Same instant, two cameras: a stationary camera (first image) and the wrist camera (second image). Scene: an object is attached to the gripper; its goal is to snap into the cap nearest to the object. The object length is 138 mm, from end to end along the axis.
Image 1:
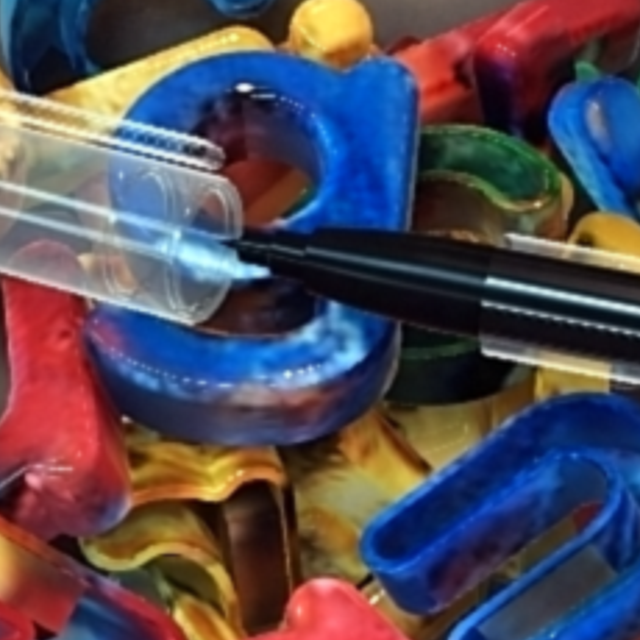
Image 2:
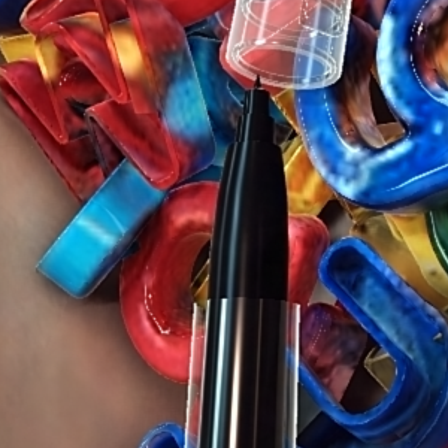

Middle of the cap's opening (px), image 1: (209, 251)
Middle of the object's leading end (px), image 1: (215, 240)
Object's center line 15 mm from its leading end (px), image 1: (428, 281)
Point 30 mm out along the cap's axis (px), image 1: (617, 358)
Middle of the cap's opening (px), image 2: (283, 68)
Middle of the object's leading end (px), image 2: (258, 71)
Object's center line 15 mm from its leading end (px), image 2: (250, 245)
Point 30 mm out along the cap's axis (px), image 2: (222, 428)
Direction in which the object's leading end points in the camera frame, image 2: [0.00, -0.93, 0.37]
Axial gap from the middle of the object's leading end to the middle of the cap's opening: 0.001 m
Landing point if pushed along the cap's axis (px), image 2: (260, 57)
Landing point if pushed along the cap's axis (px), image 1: (197, 236)
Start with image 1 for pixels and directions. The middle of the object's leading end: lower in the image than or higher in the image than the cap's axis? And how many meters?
Higher, 0.001 m
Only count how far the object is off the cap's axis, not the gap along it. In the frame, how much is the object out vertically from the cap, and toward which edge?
1 mm, toward the top edge
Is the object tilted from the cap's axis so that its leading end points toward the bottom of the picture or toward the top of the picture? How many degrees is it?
Down, 4°
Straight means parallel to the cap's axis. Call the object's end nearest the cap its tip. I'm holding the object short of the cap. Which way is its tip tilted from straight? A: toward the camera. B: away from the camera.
A
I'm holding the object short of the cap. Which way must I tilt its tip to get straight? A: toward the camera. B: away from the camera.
B
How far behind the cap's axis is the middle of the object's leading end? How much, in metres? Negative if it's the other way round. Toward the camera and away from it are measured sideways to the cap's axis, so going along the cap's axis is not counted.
-0.002
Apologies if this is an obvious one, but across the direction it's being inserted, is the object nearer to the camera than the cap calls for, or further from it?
nearer
